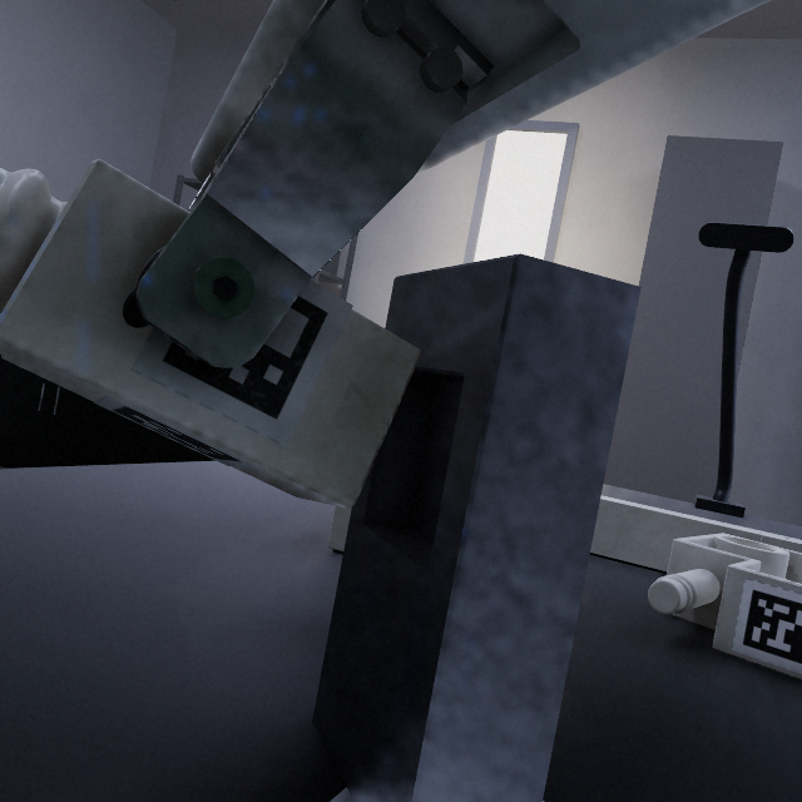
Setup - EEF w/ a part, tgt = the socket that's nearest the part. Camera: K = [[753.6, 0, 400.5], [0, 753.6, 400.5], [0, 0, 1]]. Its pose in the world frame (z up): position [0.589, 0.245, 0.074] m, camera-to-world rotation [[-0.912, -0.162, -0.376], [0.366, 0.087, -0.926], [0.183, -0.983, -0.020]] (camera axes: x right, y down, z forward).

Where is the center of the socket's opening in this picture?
(408, 456)

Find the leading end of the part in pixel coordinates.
(356, 429)

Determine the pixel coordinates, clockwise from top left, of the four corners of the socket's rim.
(392, 363), (465, 372), (427, 572), (362, 524)

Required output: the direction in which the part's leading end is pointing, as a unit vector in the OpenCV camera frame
[0.81, 0.45, 0.36]

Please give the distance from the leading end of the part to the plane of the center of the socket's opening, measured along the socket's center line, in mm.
7

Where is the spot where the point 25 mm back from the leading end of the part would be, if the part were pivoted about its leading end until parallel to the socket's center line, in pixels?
(222, 408)

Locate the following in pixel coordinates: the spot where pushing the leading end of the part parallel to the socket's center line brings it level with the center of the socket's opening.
(393, 435)

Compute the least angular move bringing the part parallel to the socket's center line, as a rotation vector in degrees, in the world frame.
[0, 18, 0]

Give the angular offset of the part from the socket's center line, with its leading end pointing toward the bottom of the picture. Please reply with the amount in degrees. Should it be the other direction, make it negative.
18

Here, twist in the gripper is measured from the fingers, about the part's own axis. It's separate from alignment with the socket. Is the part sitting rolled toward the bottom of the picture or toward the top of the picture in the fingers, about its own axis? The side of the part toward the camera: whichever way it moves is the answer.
up

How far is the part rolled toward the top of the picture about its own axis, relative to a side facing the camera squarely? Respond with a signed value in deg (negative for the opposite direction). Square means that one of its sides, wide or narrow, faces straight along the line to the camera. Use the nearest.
11

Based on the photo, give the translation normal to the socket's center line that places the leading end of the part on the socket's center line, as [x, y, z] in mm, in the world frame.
[0.0, 8.8, -2.7]

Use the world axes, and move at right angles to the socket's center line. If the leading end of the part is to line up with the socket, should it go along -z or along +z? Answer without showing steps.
-z

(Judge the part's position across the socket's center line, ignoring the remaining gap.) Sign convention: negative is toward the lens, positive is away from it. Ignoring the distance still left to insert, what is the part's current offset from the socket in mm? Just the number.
9

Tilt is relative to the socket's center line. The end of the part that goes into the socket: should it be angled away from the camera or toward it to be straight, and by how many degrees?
Toward the camera, 2°

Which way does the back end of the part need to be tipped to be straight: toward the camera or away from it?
The back end needs to be tipped away from the camera.

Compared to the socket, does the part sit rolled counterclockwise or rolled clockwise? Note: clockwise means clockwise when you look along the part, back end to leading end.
counterclockwise

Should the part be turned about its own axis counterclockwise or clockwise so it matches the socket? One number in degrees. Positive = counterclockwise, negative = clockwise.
-9
